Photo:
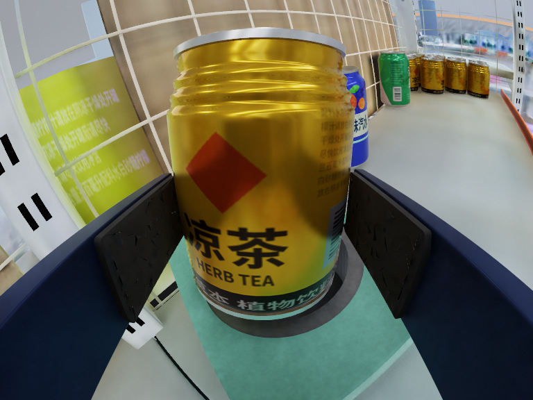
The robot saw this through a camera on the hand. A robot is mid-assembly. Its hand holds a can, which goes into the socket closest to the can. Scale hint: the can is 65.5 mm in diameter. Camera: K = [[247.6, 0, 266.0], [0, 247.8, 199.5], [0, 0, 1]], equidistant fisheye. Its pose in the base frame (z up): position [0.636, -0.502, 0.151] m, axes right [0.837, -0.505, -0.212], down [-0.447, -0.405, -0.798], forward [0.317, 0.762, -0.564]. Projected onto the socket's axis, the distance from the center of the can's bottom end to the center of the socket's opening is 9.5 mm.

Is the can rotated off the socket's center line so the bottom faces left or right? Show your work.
Bottom at [263, 265]
50 mm back along its center line: [261, 159]
If it were straight, that would be at [231, 172]
The difference has a component of 32.4 px right
At about 2.79 px/mm, that's 32.4 / 2.79 = 11.6 mm
Its back end leans asin(11.6 / 50) = 13° that way, so its bottom points left
Answer: Left
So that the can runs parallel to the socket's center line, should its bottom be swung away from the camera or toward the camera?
Away
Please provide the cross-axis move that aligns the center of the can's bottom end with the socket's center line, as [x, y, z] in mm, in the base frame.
[10.4, 5.0, 0.0]
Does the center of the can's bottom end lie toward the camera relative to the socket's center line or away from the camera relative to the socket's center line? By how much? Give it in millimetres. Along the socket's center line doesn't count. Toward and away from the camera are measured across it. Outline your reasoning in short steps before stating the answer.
Bottom at [263, 265], socket at [279, 260]
Gap along the axis ≈ 9.5 mm
Pushed straight in, it lands at [268, 277]
Its miss has a component of 12.2 px toward the camera
Scale that way ≈ 1.51 px/mm
Offset = 12.2 / 1.51 = 8.1 mm
Answer: Toward, 8.1 mm
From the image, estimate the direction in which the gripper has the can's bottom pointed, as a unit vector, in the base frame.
[-0.27, -0.06, -0.96]
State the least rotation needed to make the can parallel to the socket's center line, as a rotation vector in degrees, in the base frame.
[4, -15, 0]
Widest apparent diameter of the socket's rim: 135 px
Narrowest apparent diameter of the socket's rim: 102 px
